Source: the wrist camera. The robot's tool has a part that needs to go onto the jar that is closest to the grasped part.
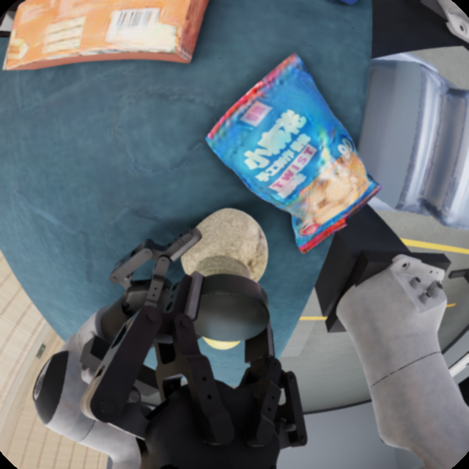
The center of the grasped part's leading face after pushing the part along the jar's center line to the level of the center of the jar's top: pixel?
(229, 279)
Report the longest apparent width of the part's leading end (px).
81
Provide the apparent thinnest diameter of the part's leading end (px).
52
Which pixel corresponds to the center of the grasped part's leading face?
(227, 302)
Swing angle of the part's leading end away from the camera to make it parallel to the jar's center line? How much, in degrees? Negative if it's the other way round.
-1
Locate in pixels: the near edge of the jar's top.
(222, 268)
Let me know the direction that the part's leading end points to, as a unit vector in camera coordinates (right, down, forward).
[0.03, -0.53, 0.85]
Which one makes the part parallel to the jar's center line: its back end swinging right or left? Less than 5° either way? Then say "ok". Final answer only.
ok
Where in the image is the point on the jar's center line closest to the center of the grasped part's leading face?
(217, 313)
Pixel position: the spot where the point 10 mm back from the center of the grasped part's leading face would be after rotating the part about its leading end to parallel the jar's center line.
(226, 312)
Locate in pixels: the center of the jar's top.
(220, 291)
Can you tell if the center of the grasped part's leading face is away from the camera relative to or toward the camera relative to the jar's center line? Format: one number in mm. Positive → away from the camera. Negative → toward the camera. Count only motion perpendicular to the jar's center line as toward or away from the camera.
-16.2
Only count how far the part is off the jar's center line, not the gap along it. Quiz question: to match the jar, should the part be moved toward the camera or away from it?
Away from it
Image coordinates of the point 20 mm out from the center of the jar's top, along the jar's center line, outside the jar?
(217, 309)
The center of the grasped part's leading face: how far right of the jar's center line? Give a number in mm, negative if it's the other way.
6.5
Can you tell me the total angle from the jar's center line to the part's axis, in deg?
2
